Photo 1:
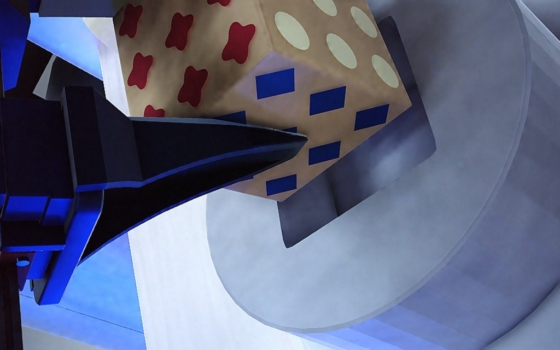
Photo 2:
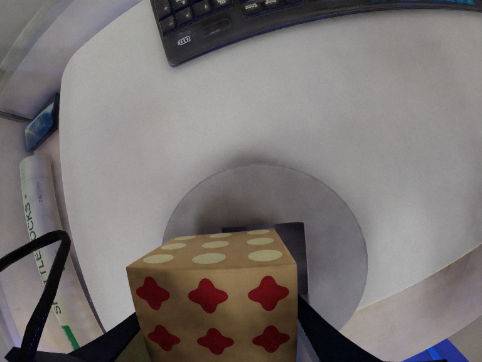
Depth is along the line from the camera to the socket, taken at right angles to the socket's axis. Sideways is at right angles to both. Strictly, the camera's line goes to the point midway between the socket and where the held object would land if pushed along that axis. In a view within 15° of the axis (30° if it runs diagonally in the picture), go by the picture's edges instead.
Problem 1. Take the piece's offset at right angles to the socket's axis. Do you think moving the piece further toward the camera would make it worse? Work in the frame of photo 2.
No
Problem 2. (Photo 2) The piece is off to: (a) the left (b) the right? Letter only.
a
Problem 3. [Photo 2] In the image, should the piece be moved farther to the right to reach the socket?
Yes
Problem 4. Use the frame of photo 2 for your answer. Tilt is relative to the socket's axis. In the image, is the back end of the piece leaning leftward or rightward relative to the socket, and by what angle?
Rightward, 12°
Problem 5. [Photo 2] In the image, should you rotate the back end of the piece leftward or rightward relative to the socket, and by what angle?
Leftward, 12°
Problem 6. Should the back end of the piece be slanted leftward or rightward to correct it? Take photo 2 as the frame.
It should be slanted leftward.
